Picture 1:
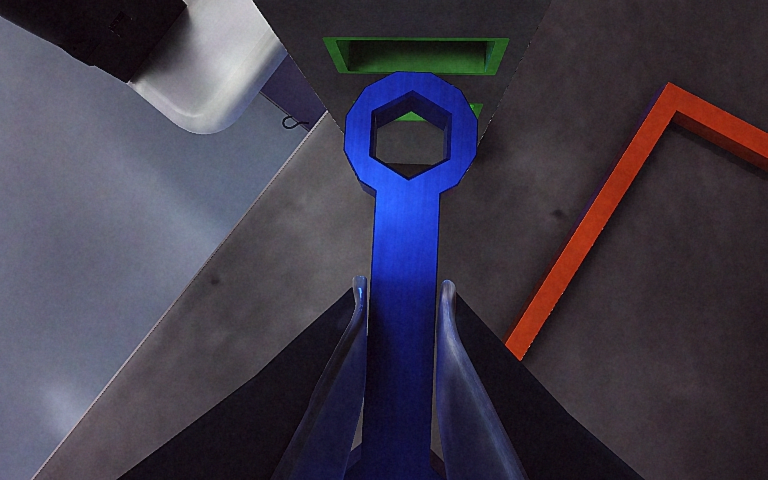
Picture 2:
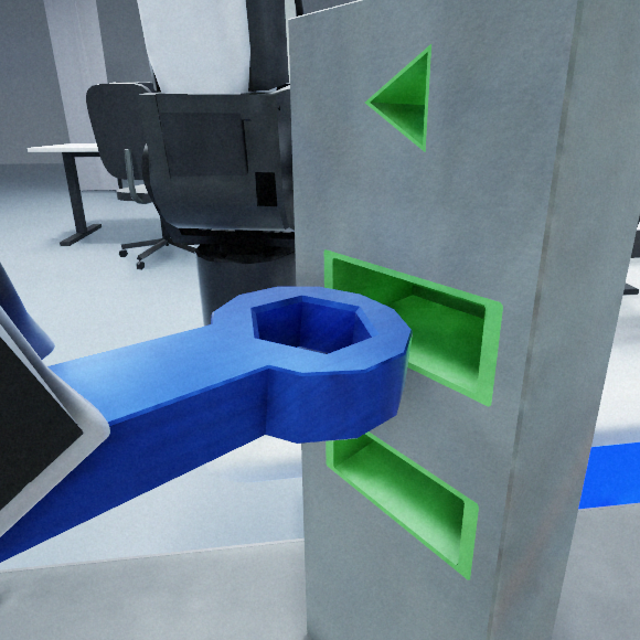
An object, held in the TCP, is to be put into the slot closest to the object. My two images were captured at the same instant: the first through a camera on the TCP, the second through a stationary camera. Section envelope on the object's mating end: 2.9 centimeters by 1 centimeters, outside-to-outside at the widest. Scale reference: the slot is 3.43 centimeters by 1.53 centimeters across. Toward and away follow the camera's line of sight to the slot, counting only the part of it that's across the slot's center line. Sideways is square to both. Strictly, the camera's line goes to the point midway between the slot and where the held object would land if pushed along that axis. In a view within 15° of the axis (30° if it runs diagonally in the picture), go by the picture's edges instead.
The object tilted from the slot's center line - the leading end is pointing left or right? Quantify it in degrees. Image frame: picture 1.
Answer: 0°

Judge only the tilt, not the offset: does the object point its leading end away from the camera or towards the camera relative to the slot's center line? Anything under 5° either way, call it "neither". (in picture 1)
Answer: neither

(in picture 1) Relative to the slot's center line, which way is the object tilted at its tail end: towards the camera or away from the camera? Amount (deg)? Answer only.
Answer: 4° towards

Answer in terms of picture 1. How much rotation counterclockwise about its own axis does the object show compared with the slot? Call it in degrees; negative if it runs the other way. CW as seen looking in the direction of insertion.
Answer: -3

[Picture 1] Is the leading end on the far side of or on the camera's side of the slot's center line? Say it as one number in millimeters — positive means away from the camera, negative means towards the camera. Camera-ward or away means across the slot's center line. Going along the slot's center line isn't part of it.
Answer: 0.2

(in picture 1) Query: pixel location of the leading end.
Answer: (412, 82)

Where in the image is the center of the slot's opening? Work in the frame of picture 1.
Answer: (414, 57)

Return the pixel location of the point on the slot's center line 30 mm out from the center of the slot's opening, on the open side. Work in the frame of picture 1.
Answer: (407, 185)

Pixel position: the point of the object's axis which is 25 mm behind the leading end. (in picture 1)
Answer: (407, 187)

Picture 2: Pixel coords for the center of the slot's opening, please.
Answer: (396, 317)

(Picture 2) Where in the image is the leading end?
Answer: (374, 327)

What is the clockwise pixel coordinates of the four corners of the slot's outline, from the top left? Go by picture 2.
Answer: (332, 257), (486, 305), (476, 394), (332, 326)

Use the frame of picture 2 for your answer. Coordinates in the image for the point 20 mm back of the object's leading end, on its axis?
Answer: (280, 361)

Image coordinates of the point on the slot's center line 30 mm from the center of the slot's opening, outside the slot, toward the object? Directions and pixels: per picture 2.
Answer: (254, 379)

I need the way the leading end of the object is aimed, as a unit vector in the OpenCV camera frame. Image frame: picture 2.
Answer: [0.72, -0.14, 0.68]

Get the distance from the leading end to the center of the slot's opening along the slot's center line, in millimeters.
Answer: 5.7

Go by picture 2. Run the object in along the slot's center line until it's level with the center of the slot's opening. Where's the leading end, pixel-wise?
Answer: (395, 318)

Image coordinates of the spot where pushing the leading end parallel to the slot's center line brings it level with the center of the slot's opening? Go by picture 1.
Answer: (414, 58)
